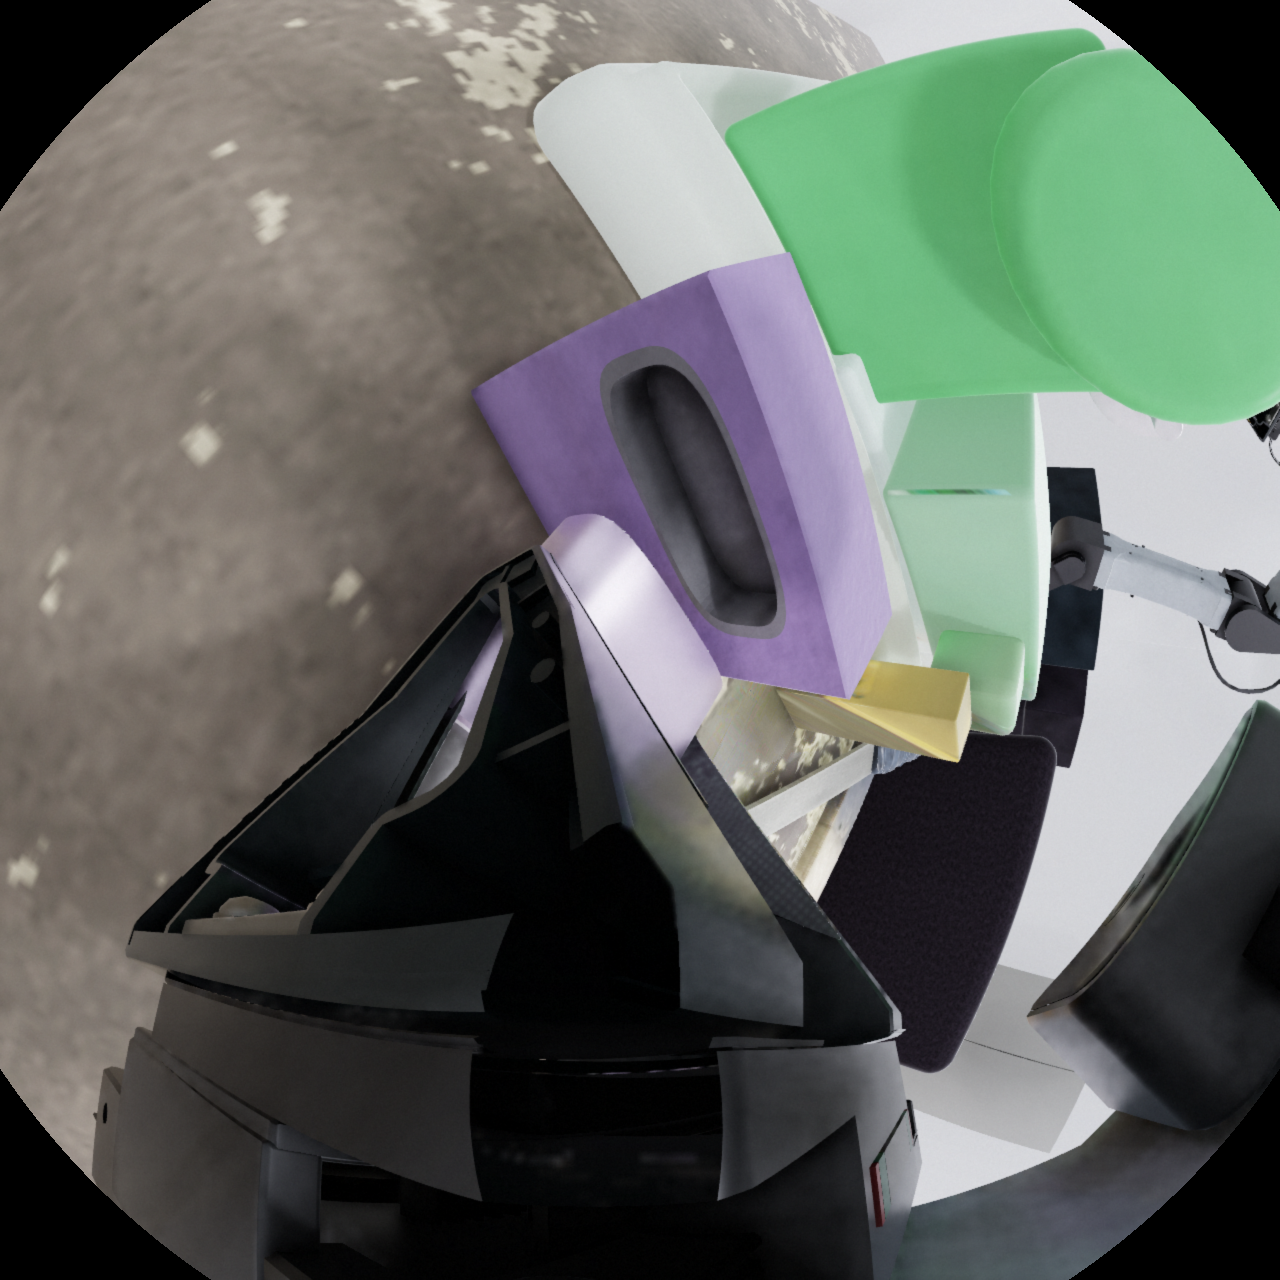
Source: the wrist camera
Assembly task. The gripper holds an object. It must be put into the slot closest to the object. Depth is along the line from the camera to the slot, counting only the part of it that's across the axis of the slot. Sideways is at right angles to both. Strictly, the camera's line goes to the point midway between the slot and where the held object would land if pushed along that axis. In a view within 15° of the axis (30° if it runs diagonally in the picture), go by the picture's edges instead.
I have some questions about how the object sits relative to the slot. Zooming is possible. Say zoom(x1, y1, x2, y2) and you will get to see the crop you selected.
zoom(410, 300, 970, 860)
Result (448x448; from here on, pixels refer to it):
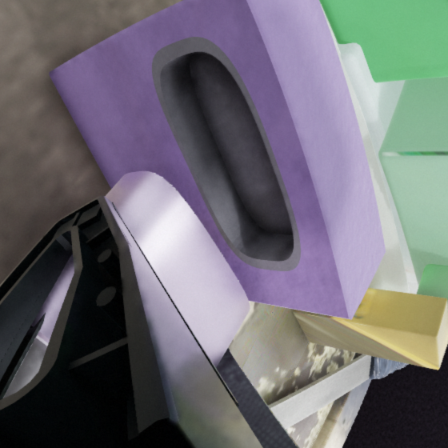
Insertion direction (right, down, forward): [0.60, -0.64, 0.49]
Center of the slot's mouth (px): (229, 166)
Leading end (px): (194, 245)
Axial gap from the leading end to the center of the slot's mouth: 8.9 mm
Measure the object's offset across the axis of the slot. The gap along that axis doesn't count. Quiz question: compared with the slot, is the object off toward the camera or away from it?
Away from it
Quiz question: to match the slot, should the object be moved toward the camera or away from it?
Toward it
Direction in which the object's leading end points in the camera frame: [0.52, -0.75, 0.42]
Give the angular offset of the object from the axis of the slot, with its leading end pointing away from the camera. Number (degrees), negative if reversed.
-4
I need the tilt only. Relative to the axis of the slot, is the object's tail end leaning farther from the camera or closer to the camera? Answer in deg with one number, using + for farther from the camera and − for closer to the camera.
4
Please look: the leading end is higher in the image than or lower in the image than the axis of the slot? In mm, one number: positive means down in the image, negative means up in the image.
7.8
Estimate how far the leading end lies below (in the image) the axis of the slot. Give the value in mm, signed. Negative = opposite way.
7.8
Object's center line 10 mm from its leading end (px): (174, 274)
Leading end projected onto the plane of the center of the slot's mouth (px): (212, 226)
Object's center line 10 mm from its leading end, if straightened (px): (171, 269)
